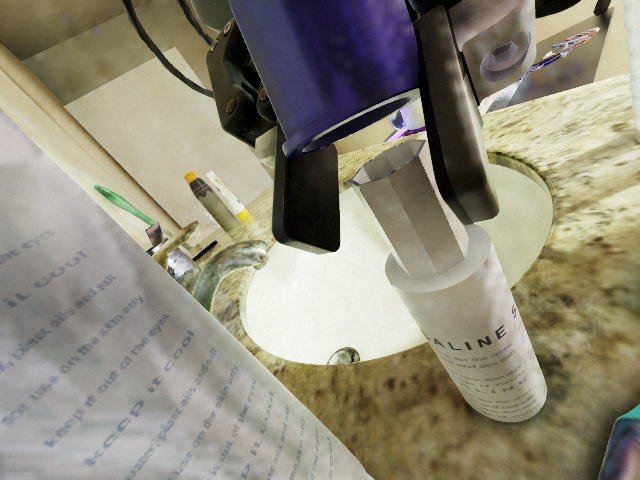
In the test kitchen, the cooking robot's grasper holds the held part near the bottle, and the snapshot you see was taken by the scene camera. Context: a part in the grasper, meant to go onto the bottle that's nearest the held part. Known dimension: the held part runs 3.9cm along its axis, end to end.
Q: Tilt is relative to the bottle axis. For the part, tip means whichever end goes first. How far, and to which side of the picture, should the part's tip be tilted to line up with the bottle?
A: 6.9° to the right
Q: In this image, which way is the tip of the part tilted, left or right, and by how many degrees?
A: Left, 6.9 degrees
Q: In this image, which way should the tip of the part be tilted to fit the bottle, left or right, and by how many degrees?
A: Right, 6.9 degrees
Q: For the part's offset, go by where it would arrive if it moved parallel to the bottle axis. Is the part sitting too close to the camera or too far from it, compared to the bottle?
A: Too close
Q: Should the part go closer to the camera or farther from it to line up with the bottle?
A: Farther
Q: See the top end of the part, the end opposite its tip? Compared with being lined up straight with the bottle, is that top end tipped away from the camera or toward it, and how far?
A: Away from the camera, 13.6 degrees.
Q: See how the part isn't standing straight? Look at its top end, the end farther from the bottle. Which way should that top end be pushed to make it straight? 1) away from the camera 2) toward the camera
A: 2
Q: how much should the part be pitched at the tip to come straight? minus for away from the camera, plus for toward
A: -13.6°
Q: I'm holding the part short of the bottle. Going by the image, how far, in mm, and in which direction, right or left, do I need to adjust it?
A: 2.8 mm, right
